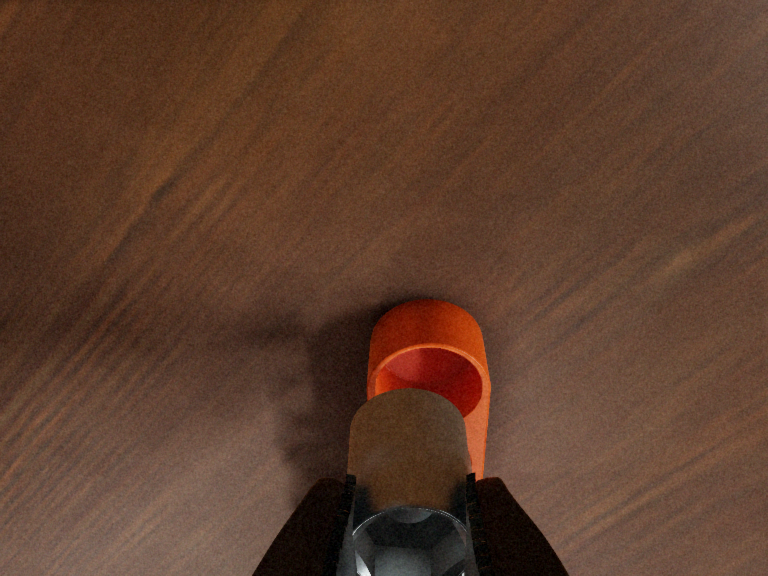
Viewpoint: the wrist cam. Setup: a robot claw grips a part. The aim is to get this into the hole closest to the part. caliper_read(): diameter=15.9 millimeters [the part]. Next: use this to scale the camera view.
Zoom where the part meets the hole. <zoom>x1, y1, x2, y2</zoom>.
<zoom>170, 166, 580, 576</zoom>
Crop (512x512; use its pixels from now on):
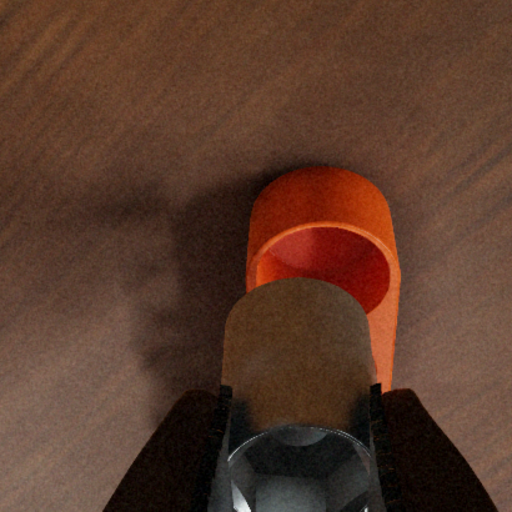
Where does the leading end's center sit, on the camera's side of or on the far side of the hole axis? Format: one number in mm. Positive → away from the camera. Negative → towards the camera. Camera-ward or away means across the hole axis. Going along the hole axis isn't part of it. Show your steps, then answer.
Leading end at (296, 330), hole at (322, 279)
Gap along the axis ≈ 11.5 mm
Pushed straight in, it lands at (296, 260)
Its miss has a component of 18.8 px towards the camera
Scale that way ≈ 6.26 px/mm
Offset = 18.8 / 6.26 = 3.0 mm
Answer: -3.0
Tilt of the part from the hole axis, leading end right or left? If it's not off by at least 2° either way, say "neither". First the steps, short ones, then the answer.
Leading end at (296, 330)
20 mm back along its center line: (301, 476)
If it were straight, that would be at (299, 483)
The difference has a component of 2.8 px right
At about 10.7 px/mm, that's 2.8 / 10.7 = 0.3 mm
Its tail end leans asin(0.3 / 20) = 1° that way, so its leading end points left
Answer: neither
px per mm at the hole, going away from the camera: 6.2
